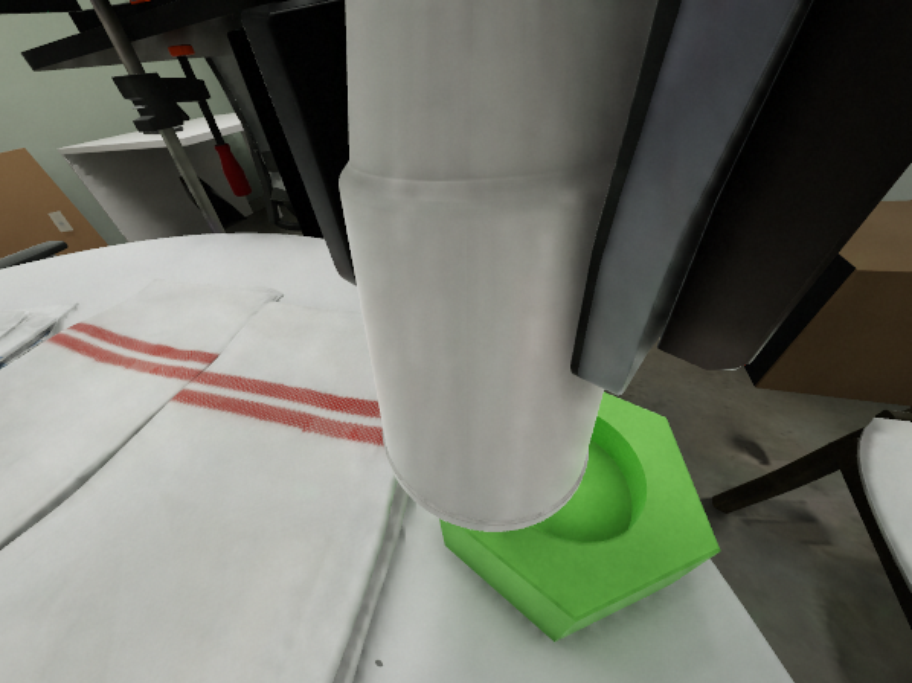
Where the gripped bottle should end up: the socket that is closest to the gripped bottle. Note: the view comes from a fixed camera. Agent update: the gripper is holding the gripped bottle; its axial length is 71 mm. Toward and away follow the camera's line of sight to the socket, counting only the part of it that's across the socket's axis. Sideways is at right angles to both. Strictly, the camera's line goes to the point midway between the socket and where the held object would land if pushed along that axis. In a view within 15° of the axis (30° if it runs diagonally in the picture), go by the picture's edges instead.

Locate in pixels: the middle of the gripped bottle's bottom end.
(479, 426)

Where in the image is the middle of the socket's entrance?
(558, 459)

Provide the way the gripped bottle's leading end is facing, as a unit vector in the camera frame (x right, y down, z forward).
[0.12, 0.73, 0.67]

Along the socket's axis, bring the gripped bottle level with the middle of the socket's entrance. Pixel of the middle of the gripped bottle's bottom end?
(479, 491)

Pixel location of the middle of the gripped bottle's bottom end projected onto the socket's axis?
(580, 388)

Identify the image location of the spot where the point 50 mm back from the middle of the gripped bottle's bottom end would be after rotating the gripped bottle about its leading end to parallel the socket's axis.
(477, 184)

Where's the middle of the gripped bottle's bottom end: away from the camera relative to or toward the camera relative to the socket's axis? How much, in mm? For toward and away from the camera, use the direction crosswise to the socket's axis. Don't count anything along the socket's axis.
toward, 17.1 mm

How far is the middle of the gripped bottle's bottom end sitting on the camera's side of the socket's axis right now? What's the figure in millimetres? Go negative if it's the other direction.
17.1

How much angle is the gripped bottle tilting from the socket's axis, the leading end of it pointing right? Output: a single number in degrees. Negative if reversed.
0
